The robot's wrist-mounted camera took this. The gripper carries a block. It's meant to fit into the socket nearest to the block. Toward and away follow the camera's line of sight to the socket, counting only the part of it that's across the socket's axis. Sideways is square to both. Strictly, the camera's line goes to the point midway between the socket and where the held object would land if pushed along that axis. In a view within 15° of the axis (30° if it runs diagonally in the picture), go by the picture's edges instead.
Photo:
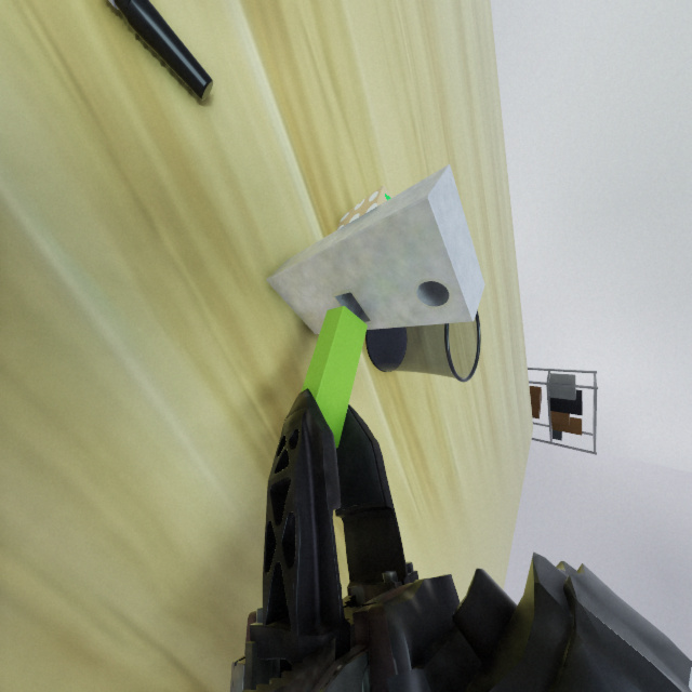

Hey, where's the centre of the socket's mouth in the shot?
[352, 308]
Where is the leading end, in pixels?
[348, 317]
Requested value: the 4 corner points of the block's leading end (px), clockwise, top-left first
[326, 309], [344, 304], [368, 325], [351, 327]
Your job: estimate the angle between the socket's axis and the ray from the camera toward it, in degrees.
54°
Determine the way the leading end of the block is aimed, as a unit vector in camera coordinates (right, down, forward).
[0.24, -0.91, 0.35]
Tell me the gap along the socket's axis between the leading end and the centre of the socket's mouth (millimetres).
10.5 mm
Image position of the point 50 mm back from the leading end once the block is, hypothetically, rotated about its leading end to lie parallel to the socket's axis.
[302, 384]
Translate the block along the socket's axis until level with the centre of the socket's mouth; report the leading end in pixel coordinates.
[355, 305]
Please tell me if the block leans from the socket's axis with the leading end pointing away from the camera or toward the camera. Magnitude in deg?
toward, 5°
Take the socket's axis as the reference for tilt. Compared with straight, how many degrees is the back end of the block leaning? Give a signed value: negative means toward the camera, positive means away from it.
+5°
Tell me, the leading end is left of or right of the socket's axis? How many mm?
right, 0.5 mm
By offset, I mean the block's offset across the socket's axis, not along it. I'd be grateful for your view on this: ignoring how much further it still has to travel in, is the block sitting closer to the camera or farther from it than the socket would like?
closer
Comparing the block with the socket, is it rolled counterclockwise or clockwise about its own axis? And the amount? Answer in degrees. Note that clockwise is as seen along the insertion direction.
clockwise, 1°
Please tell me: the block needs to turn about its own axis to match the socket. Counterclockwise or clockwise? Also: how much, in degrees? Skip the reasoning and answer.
counterclockwise, 1°
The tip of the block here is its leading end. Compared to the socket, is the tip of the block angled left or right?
Left.
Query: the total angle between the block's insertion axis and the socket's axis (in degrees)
17°
